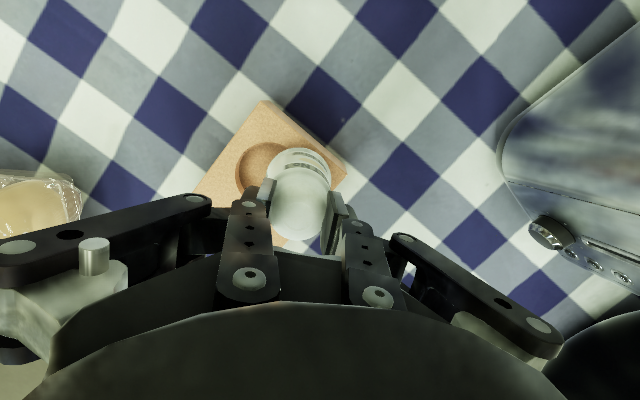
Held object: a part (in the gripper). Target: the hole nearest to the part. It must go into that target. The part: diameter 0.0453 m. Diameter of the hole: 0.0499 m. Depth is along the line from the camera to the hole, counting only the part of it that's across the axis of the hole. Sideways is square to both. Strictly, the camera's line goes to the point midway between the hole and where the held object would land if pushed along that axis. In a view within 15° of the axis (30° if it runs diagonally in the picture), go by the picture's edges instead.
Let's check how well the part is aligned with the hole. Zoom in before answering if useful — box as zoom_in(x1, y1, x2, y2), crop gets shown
zoom_in(140, 40, 390, 290)
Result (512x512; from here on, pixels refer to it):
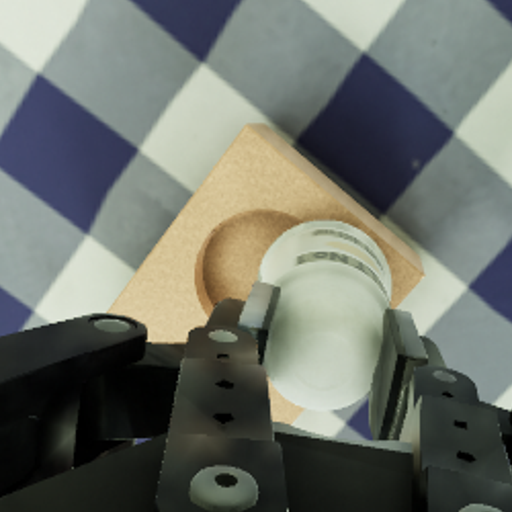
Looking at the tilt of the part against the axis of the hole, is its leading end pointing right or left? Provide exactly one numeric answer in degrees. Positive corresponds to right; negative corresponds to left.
-4
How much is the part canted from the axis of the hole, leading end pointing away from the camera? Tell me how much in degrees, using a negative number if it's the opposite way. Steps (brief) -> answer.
Leading end at (324,286)
50 mm back along its center line: (324,332)
If it were straight, that would be at (309,333)
The difference has a component of 7.4 px toward the camera
At about 3.57 px/mm, that's 7.4 / 3.57 = 2.1 mm
Its back end leans asin(2.1 / 50) = 2° that way, so its leading end points away from the camera
So: +2
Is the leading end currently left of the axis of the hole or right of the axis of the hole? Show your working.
Leading end at (324,286), hole at (266,282)
Gap along the axis ≈ 2.6 mm
Pushed straight in, it lands at (325,284)
Its miss has a component of 53.6 px right
Scale that way ≈ 2.92 px/mm
Offset = 53.6 / 2.92 = 18.4 mm
So: Right
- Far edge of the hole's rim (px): (237,342)
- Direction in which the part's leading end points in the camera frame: [-0.06, -0.31, 0.95]
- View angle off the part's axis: 14°
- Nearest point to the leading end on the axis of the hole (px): (265,283)
